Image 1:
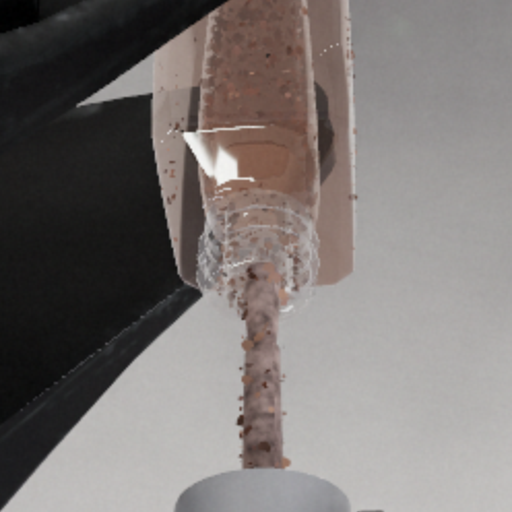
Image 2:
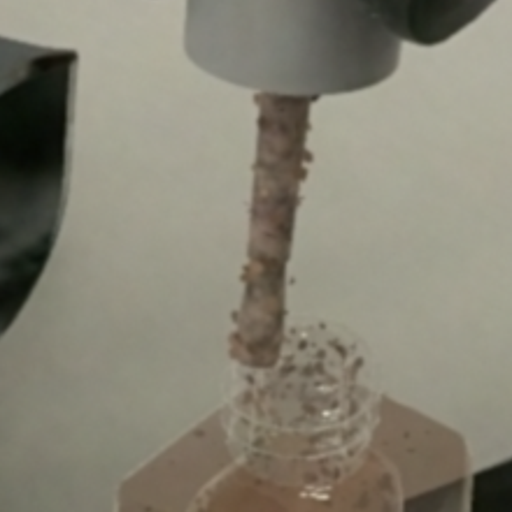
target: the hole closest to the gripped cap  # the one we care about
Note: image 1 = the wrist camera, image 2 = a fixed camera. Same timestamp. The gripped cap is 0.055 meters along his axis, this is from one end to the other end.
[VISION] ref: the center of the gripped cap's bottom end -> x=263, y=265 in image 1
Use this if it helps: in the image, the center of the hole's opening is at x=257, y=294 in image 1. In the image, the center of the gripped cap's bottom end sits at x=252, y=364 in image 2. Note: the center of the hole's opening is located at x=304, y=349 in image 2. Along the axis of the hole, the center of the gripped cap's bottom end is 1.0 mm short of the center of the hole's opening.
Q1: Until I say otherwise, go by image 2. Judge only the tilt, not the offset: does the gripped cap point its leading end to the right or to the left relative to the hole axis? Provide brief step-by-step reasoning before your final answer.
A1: Leading end at x=252, y=364
20 mm back along its center line: x=279, y=120
If it were straight, that would be at x=265, y=125
The difference has a component of 13.1 px to the right
At about 14.61 px/mm, that's 13.1 / 14.61 = 0.9 mm
Its back end leans asin(0.9 / 20) = 3° that way, so its leading end points to the left
Answer: left
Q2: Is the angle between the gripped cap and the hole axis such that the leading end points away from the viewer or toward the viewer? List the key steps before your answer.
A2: Leading end at x=252, y=364
20 mm back along its center line: x=279, y=120
If it were straight, that would be at x=265, y=125
The difference has a component of 6.4 px away from the viewer
At about 6.64 px/mm, that's 6.4 / 6.64 = 1.0 mm
Its back end leans asin(1.0 / 20) = 3° that way, so its leading end points toward the viewer
Answer: toward
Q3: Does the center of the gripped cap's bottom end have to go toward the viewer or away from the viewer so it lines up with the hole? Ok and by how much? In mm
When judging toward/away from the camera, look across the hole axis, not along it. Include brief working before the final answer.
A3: Image 2: leading end at x=252, y=364, hole at x=304, y=349
Image 1: leading end at x=263, y=265, hole at x=257, y=294
Let g be the gap along the axis, d the offset away from image 2's camera, and s the offset to the right in image 2
s ≈ -3.7 mm
In image 2 it looks -1.4 mm out along the axis: 0.84 g + 0.55 d + 0.01 s = -1.4
In image 1 it looks 0.5 mm across the axis (right is positive): 0.62 d - 0.79 s = 0.5
Solving: g = 0.9 mm, d = -3.9 mm
Answer: away, 3.9 mm
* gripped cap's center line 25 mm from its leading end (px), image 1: x=263, y=506
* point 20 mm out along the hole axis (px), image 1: x=259, y=469
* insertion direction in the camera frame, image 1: [-0.03, -0.80, 0.60]
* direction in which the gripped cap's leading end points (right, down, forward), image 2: [-0.02, 0.86, 0.51]
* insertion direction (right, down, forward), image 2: [0.04, 0.84, 0.54]
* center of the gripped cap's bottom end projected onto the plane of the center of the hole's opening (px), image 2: x=252, y=375
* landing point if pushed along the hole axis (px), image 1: x=263, y=257
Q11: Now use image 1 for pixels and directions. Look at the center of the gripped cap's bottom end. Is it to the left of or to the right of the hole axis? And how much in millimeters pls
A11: right, 0.5 mm
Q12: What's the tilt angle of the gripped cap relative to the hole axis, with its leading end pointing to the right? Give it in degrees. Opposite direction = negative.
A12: 0
